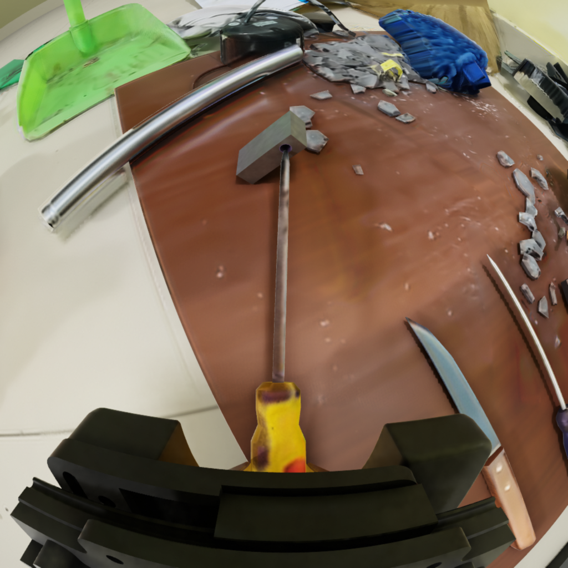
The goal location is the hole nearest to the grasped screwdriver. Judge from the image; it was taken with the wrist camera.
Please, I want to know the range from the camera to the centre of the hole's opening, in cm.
21.2 cm
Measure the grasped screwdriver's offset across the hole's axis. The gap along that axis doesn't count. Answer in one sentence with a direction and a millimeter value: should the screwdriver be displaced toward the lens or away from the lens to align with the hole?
It should be displaced 1.8 mm toward the lens.
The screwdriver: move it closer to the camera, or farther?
Closer
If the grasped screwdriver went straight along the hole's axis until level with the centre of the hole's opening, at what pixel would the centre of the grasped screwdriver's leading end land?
(285, 150)
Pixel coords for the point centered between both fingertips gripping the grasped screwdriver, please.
(276, 468)
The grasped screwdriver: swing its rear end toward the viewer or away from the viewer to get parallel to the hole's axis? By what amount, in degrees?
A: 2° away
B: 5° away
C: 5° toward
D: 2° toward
C
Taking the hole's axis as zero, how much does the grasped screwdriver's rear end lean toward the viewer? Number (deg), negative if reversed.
-5
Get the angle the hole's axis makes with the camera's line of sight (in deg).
42°
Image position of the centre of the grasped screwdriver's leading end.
(285, 151)
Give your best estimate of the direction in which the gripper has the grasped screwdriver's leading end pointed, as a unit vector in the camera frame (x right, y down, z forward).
[0.00, -0.96, 0.28]
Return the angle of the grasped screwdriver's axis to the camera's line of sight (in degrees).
48°
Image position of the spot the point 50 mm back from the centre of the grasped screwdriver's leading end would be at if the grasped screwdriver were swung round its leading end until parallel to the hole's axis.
(286, 206)
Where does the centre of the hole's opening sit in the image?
(285, 148)
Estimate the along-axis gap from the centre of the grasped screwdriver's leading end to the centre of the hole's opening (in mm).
1.1 mm
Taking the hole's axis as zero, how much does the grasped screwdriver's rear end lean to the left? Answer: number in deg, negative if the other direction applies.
+1
